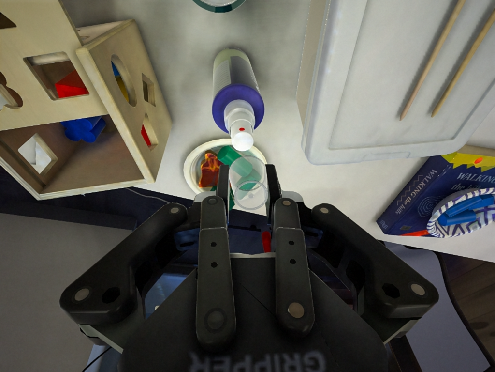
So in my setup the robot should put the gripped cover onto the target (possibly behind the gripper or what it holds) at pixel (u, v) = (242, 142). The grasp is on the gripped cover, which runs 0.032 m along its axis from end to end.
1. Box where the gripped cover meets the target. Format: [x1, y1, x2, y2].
[190, 110, 320, 240]
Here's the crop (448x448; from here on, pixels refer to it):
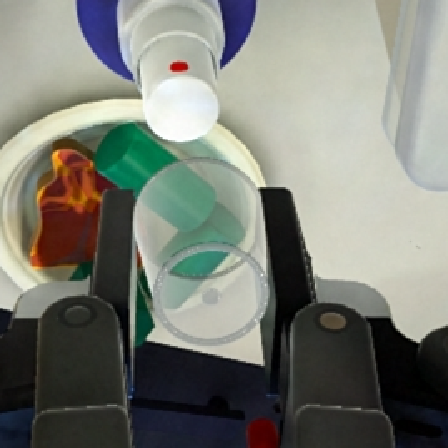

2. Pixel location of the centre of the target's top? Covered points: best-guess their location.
(182, 111)

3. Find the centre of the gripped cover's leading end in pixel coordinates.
(199, 219)

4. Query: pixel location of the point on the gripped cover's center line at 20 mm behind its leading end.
(206, 265)

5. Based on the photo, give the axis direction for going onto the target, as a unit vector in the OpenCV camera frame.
[-0.09, -0.68, 0.73]

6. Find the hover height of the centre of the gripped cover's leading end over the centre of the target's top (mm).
38.6

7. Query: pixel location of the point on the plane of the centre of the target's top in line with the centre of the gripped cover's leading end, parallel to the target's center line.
(183, 112)

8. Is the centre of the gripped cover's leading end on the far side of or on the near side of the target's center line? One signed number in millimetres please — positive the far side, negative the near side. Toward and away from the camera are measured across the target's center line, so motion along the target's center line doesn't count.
+0.3

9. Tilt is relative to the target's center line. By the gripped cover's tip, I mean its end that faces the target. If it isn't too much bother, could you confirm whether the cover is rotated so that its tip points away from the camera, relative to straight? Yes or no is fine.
Yes

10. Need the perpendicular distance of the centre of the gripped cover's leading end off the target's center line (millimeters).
0.4
